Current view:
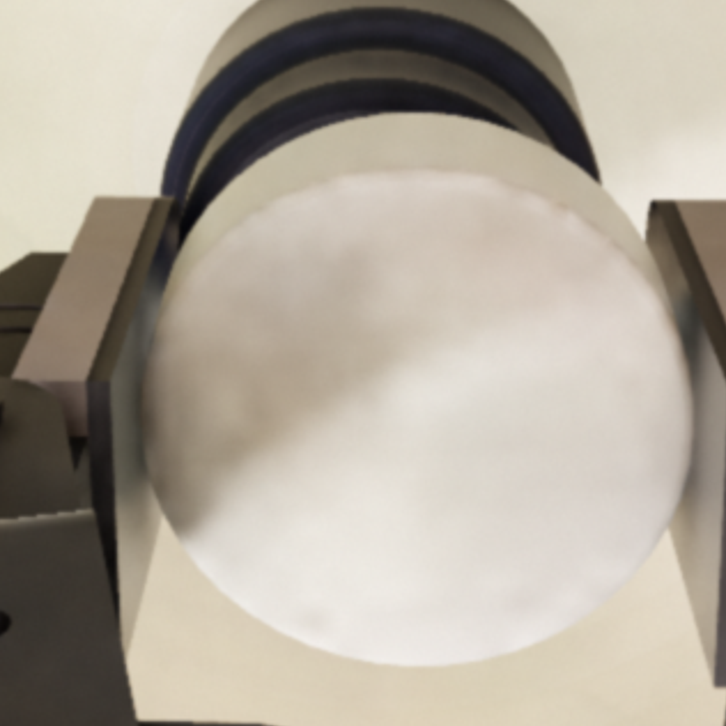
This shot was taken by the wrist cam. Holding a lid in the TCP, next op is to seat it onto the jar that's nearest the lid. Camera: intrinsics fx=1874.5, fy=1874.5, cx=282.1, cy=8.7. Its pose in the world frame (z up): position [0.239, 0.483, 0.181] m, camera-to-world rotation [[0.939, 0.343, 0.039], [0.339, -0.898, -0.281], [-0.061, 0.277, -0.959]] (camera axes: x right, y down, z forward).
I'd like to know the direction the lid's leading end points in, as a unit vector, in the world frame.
[0.00, -0.01, -1.00]

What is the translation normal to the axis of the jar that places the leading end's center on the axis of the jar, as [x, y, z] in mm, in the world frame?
[-3.2, 0.3, 0.0]

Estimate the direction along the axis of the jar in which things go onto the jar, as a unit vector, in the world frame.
[0.00, 0.00, -1.00]

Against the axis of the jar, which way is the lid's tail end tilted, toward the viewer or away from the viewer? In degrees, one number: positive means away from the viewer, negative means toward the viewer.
-0.3

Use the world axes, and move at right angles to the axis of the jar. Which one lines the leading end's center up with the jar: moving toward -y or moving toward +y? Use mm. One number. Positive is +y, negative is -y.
0

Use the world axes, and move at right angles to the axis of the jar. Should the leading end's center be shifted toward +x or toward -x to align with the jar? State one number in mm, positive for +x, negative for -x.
-3

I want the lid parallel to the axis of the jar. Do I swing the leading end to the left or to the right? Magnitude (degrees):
Right, 0.2°

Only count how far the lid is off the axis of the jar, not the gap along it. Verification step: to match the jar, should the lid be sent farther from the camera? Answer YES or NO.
NO

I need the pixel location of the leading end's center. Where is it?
x=413, y=351

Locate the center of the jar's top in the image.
x=378, y=282

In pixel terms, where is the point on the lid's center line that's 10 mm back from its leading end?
x=415, y=413

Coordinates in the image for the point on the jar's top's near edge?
x=379, y=87

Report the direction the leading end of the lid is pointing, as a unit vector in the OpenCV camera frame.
[0.06, -0.27, 0.96]

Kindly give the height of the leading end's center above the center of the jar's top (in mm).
10 mm

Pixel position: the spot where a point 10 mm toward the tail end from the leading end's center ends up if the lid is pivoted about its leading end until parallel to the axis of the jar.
x=414, y=413

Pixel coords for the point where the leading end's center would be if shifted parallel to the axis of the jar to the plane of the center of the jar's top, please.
x=412, y=298

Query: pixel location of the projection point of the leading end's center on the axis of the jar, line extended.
x=376, y=334
